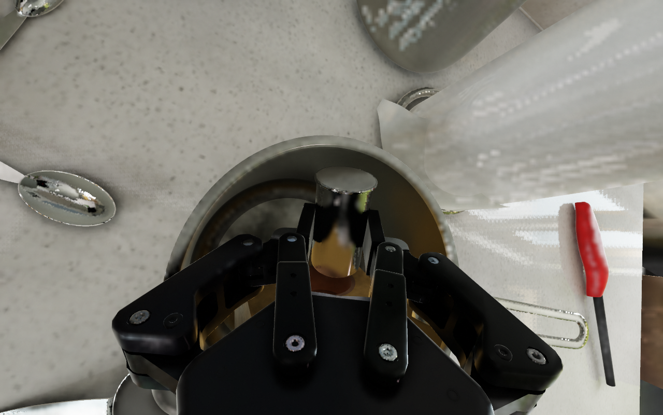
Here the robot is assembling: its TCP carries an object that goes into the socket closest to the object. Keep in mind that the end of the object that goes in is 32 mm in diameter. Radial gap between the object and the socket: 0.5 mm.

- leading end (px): [335, 261]
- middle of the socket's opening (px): [325, 279]
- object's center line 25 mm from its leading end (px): [339, 230]
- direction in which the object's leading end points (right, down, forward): [-0.09, 0.87, 0.49]
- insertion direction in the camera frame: [-0.11, 0.95, 0.30]
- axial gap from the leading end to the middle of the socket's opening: 8.9 mm
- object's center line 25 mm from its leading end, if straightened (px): [339, 226]
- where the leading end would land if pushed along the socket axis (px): [334, 273]
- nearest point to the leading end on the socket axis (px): [327, 266]
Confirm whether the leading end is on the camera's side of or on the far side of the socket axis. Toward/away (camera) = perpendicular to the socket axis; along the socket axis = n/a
far side
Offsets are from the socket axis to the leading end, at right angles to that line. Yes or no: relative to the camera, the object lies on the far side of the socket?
Yes
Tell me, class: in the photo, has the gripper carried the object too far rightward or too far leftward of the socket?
It has carried it too far rightward.
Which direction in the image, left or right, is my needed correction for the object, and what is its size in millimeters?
Left, 4.8 mm
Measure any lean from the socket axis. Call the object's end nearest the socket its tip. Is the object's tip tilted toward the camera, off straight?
No.
